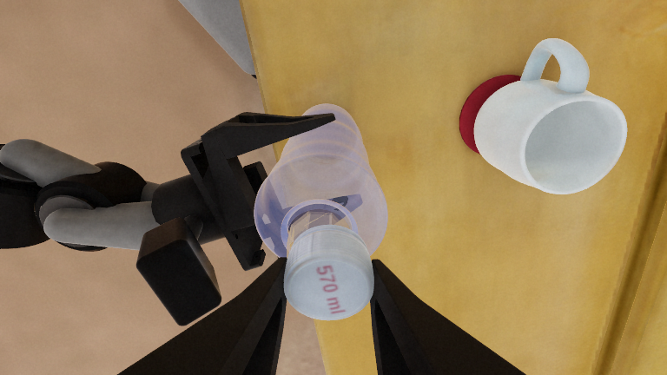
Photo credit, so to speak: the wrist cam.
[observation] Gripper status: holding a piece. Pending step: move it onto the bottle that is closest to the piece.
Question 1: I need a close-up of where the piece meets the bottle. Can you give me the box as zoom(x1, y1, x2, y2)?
zoom(250, 160, 420, 330)
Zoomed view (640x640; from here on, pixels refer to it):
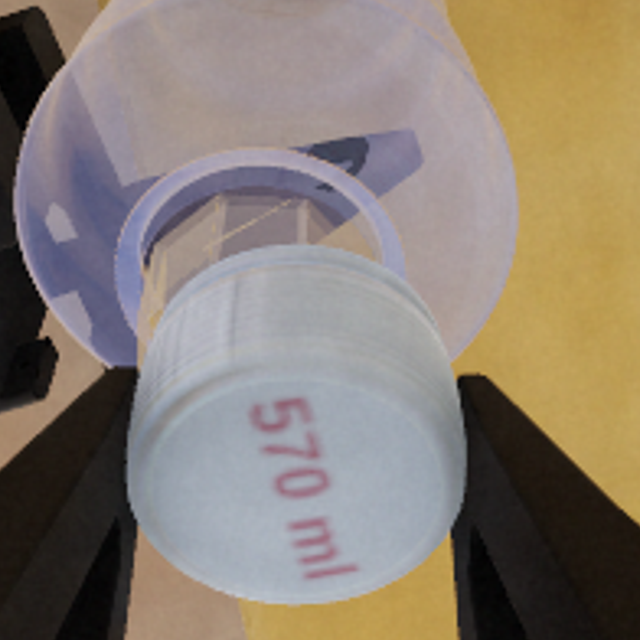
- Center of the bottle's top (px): (252, 359)
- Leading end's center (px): (297, 364)
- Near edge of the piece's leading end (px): (304, 240)
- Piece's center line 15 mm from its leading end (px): (296, 465)
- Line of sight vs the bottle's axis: 36 deg
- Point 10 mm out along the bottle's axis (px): (248, 416)
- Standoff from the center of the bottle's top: 4 mm
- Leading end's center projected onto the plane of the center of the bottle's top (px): (297, 344)
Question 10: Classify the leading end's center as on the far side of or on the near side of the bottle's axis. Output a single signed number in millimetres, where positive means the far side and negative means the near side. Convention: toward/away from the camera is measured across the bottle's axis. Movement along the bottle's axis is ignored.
-2
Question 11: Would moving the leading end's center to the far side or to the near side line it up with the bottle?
Far side
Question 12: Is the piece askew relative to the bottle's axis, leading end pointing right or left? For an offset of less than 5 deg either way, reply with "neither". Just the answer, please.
neither
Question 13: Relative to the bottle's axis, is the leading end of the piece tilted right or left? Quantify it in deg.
0 deg
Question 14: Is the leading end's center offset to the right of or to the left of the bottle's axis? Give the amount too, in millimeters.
Right, 5 mm
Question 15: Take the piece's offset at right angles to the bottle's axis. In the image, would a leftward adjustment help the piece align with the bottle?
Yes
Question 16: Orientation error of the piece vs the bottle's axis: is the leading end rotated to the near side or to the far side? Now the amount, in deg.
Near side, 4 deg
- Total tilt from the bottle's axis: 4 deg
